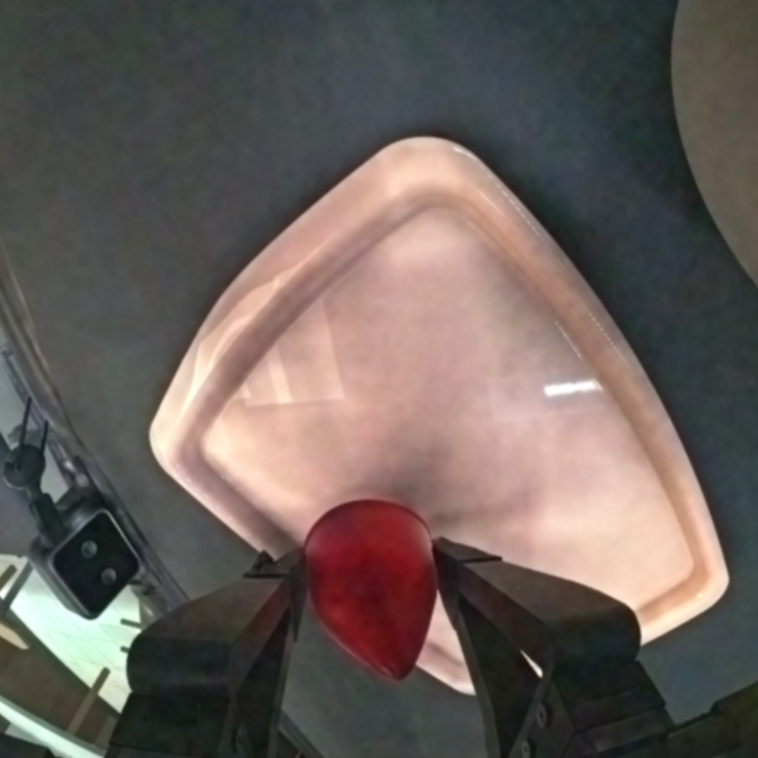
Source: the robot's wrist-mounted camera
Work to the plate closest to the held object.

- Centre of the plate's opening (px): [473, 541]
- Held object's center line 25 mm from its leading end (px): [376, 606]
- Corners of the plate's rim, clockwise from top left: [433, 143], [721, 593], [469, 697], [151, 456]
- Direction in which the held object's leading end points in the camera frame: [-0.02, -0.55, 0.83]
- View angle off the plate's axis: 45°
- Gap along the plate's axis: 11.8 mm
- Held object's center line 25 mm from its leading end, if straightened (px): [354, 606]
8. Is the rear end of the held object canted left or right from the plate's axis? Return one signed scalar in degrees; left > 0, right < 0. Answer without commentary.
-14
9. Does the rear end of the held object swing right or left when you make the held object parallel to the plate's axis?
Left
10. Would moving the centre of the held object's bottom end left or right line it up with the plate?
Right
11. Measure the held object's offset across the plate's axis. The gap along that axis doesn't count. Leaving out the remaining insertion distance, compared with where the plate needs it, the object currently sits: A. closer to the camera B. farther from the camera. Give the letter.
A
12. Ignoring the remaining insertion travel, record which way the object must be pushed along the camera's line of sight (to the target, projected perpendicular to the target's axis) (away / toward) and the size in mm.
Away, 4.4 mm
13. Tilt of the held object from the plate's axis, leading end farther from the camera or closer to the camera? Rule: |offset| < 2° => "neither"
neither
